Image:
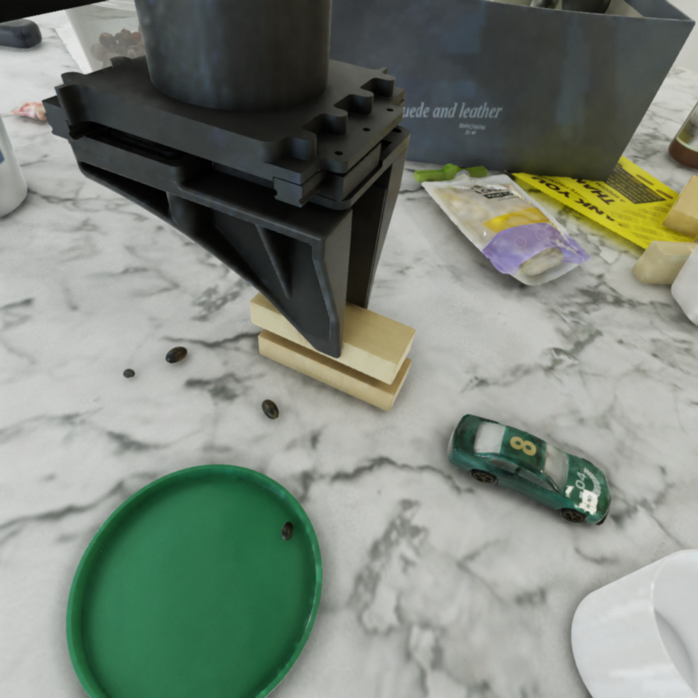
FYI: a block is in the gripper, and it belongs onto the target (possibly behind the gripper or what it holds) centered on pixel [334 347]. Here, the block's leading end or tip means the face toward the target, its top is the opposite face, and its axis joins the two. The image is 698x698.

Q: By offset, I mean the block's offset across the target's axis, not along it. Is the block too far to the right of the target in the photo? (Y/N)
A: N
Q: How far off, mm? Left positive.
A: 2.7 mm
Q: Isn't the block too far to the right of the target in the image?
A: No
